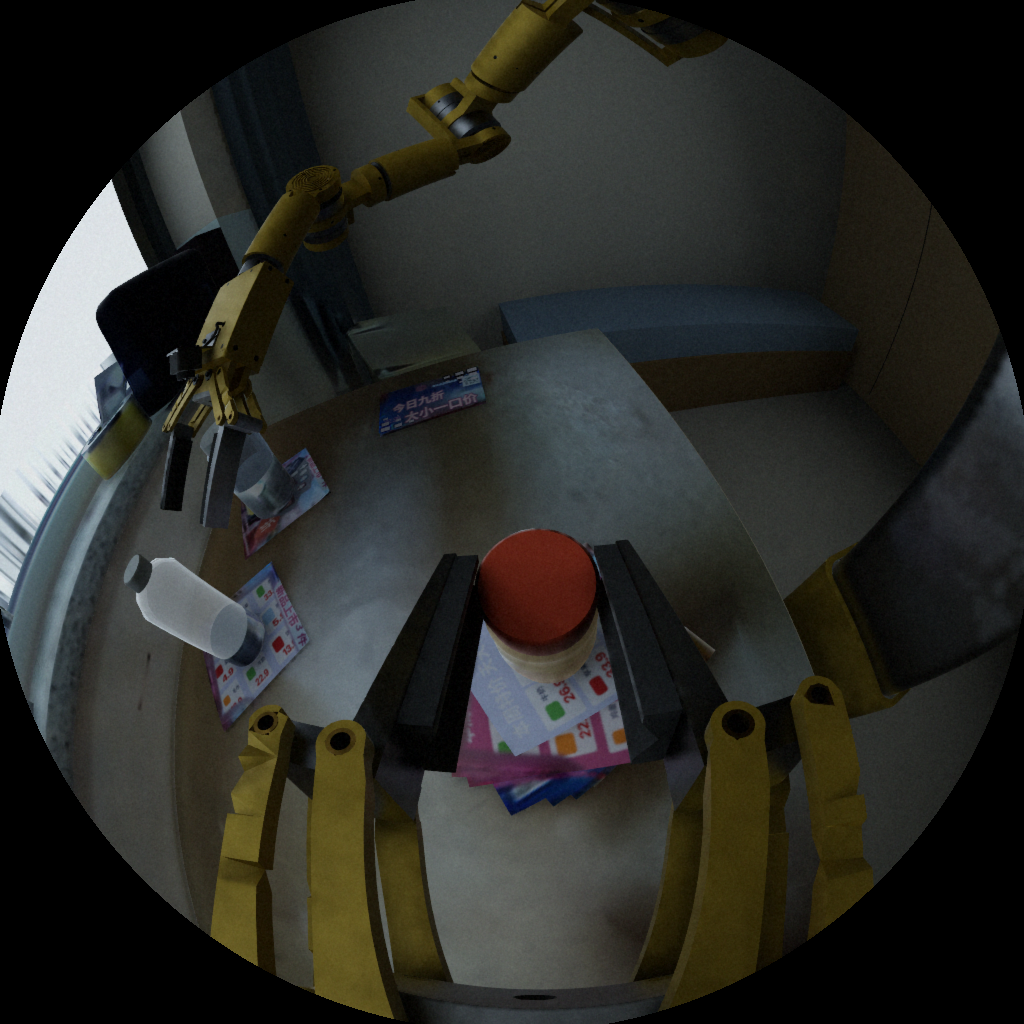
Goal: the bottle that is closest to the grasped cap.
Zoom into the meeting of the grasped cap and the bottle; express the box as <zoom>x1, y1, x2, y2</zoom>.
<zoom>390, 460, 670, 740</zoom>
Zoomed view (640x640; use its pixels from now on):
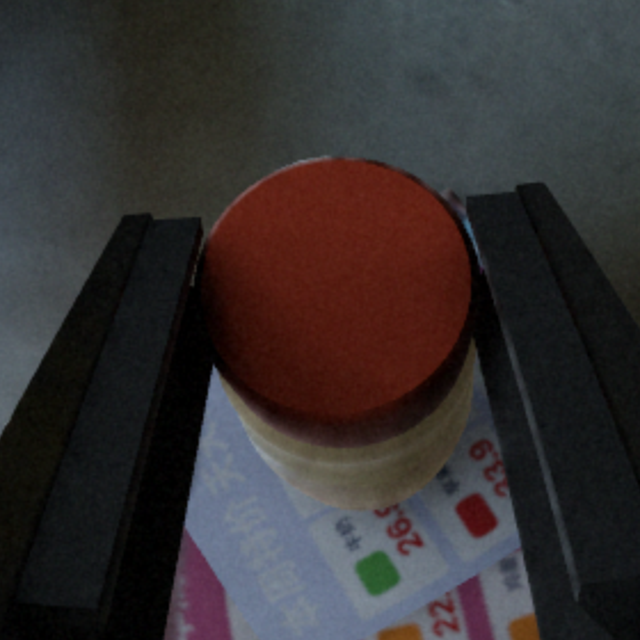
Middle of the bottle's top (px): (325, 242)
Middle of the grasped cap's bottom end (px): (343, 323)
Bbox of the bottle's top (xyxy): [225, 156, 427, 337]
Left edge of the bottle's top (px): (224, 261)
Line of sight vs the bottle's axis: 27.9°
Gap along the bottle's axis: 5.6 mm
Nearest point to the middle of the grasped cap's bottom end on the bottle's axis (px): (322, 227)
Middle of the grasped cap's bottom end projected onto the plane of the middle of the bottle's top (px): (346, 336)

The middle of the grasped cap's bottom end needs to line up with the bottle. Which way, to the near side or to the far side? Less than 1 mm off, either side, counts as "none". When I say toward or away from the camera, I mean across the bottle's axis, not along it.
Far side

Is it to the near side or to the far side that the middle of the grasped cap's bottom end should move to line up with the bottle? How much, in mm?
18.0 mm to the far side

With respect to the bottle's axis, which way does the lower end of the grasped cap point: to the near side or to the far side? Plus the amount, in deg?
4.4° to the far side
